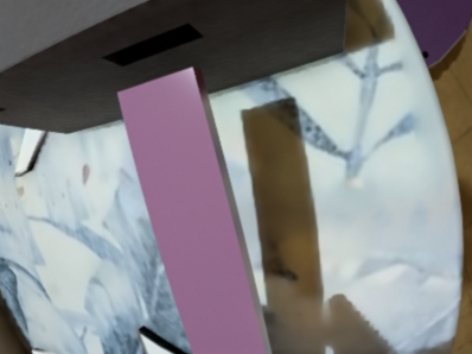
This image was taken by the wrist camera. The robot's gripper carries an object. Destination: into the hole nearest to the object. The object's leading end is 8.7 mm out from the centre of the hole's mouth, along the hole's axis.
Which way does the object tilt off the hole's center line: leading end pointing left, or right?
left
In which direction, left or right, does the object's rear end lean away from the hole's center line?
right
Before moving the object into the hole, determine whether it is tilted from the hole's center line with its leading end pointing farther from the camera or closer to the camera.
closer
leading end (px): (157, 80)
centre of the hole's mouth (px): (151, 47)
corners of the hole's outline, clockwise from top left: (101, 57), (188, 23), (204, 36), (122, 66)
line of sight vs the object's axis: 81.3°
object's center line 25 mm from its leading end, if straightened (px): (176, 191)
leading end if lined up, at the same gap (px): (157, 81)
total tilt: 10.9°
